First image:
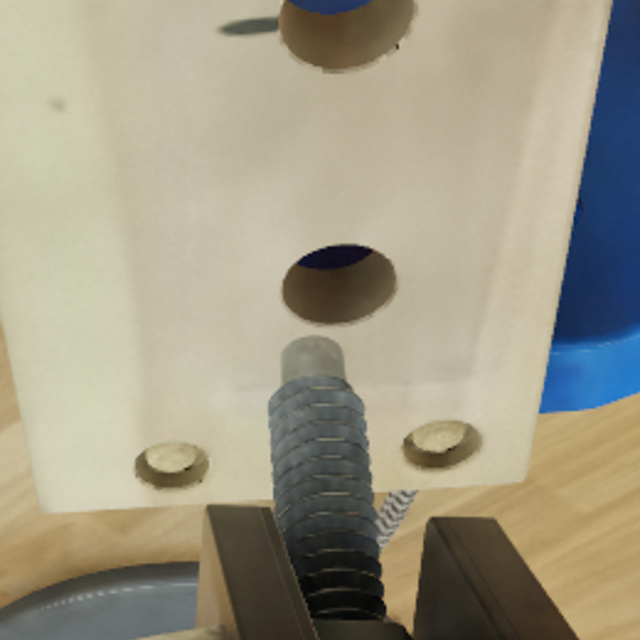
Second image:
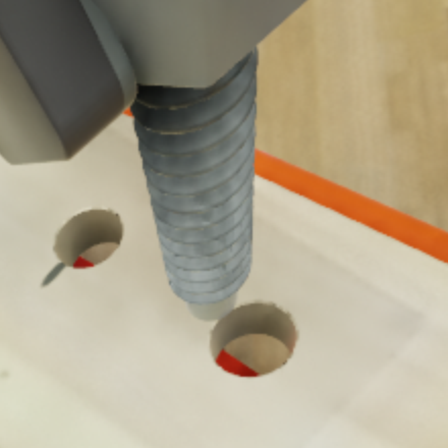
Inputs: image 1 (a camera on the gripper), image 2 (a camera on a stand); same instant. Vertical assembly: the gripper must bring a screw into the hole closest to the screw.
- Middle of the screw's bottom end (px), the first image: [311, 353]
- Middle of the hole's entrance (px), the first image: [338, 287]
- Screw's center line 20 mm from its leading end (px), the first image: [323, 492]
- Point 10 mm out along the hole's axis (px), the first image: [347, 345]
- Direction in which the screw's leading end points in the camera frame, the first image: [0.04, -0.83, 0.56]
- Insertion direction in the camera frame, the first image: [0.03, -0.80, 0.61]
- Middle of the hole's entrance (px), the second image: [252, 338]
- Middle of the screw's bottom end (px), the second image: [211, 300]
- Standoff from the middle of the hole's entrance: 13.9 mm
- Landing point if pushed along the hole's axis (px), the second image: [217, 348]
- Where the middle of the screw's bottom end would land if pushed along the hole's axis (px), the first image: [300, 270]
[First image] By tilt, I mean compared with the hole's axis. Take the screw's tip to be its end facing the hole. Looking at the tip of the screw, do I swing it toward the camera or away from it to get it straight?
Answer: Away
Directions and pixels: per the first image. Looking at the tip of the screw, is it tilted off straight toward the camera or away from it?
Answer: Toward
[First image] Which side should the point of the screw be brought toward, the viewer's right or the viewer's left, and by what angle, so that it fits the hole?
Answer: The viewer's left, 2°
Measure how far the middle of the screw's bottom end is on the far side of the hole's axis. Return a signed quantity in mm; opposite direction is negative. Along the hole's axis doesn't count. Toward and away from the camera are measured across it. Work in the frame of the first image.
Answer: -3.9
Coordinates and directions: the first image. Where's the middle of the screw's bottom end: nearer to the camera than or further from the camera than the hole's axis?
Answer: Nearer
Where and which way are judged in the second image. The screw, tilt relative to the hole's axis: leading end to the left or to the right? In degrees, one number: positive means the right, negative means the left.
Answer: -1
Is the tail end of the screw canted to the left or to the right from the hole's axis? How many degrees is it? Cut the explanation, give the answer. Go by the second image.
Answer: Right, 1°
